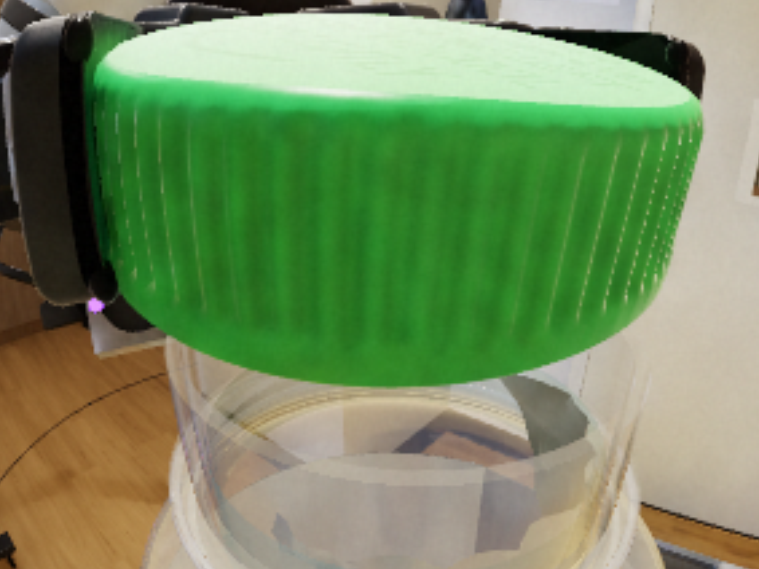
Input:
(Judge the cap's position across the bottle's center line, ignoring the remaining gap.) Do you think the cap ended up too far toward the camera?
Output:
No
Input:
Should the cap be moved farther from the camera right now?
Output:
No
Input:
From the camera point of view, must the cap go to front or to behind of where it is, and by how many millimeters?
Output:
To front, 5.9 mm
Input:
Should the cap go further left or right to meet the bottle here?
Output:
right
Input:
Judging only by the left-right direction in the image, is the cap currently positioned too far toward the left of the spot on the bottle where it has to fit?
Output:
Yes
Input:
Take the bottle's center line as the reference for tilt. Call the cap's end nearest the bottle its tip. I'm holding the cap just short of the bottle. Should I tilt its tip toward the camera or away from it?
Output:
Toward the camera.
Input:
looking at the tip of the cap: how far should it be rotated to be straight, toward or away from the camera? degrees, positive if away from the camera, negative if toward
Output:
-12.3°
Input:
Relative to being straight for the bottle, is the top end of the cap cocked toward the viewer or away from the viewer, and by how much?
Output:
Toward the viewer, 12.3°
